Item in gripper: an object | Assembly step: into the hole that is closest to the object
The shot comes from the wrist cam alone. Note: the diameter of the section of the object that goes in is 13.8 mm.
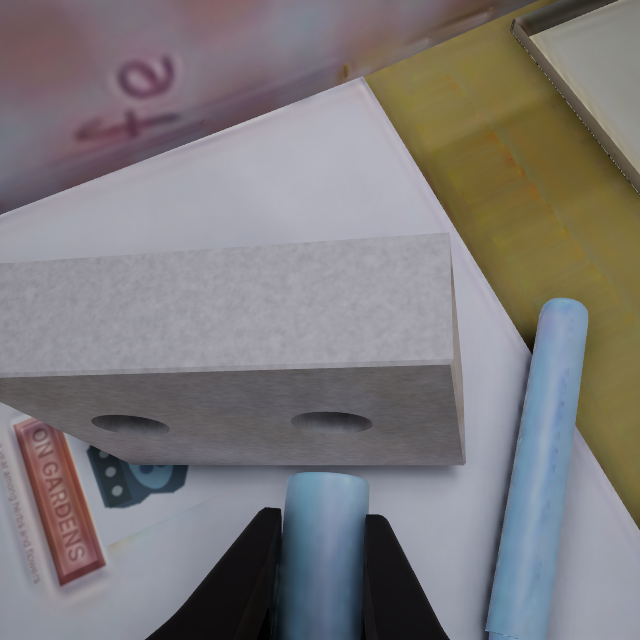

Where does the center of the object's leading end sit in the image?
(328, 479)
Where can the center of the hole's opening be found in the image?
(331, 423)
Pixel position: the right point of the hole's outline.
(372, 425)
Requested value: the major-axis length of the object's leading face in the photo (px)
83
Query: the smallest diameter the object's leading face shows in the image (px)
15
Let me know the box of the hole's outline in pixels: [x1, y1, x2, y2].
[290, 411, 372, 433]
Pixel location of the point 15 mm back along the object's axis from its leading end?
(322, 575)
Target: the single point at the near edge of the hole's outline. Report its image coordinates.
(332, 411)
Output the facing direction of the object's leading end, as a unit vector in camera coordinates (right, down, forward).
[0.06, -0.92, 0.39]
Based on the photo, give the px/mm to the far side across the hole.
1.5
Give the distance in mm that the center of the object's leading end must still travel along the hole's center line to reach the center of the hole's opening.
11.3 mm
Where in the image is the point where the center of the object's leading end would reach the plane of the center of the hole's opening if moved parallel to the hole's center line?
(331, 414)
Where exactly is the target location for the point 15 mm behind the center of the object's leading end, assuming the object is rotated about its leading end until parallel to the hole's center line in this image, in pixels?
(324, 575)
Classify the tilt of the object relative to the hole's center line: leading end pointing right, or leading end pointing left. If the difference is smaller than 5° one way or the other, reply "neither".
neither
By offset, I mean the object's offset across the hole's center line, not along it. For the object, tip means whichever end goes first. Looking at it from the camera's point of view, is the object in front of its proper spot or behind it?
front
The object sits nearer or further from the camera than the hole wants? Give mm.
Nearer, 6.0 mm.
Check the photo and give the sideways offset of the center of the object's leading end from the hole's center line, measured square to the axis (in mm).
6.0
